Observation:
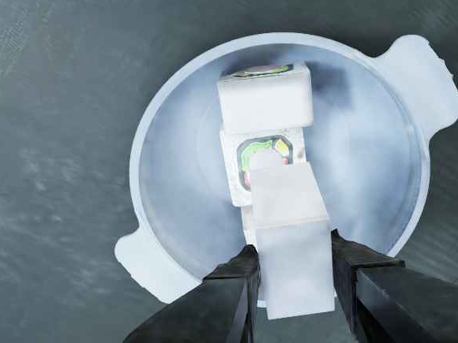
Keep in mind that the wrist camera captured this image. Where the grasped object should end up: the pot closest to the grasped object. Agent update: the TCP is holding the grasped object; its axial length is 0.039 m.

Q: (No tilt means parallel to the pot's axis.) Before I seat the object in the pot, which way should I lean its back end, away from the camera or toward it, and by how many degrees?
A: Toward the camera, by 7 degrees.
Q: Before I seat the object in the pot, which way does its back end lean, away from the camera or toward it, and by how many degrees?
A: Away from the camera, by 7 degrees.
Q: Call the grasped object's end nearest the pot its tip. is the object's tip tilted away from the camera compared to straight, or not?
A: no
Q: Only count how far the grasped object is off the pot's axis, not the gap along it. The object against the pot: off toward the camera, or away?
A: away
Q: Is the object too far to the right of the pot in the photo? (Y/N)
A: N
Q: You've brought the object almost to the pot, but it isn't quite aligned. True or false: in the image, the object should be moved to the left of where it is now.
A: False
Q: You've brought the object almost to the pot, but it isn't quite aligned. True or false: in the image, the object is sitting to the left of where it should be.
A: True
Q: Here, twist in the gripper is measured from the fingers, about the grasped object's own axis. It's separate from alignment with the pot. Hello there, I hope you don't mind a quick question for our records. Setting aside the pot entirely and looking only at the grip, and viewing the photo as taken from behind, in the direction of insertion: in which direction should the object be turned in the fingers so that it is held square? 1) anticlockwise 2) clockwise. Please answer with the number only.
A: 2
